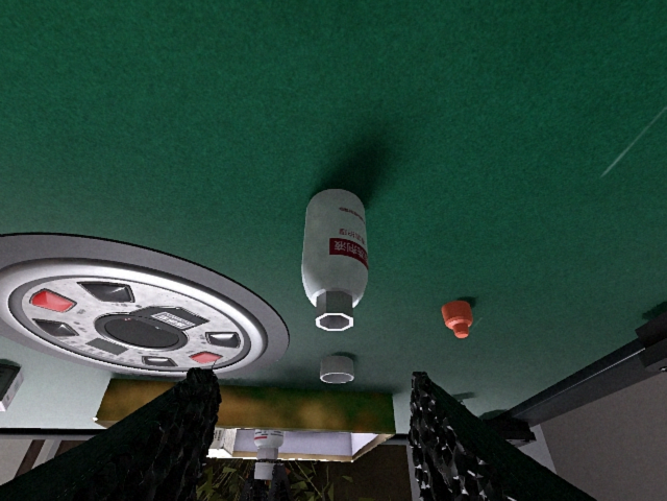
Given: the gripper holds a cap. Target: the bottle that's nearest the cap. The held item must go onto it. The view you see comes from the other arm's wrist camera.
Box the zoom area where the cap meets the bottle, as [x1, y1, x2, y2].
[230, 391, 340, 501]
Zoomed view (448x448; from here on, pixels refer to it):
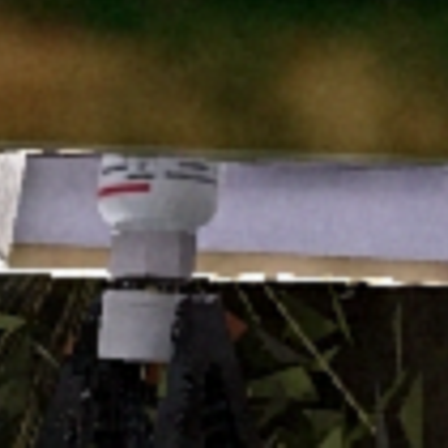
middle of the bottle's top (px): (149, 280)
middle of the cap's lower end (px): (158, 293)
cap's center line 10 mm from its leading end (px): (153, 335)
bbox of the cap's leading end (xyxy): [105, 290, 211, 296]
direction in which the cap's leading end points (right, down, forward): [0.04, -0.83, 0.55]
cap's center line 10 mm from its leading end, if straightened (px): (153, 335)
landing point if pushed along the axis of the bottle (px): (159, 280)

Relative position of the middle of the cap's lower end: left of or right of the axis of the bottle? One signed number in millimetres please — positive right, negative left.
2.8

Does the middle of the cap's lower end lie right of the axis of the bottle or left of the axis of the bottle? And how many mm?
2.8 mm right

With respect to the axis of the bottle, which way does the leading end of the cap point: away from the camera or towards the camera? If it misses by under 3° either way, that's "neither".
towards

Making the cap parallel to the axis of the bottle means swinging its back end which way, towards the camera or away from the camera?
towards

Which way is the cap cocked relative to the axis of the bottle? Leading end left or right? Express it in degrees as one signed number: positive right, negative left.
1
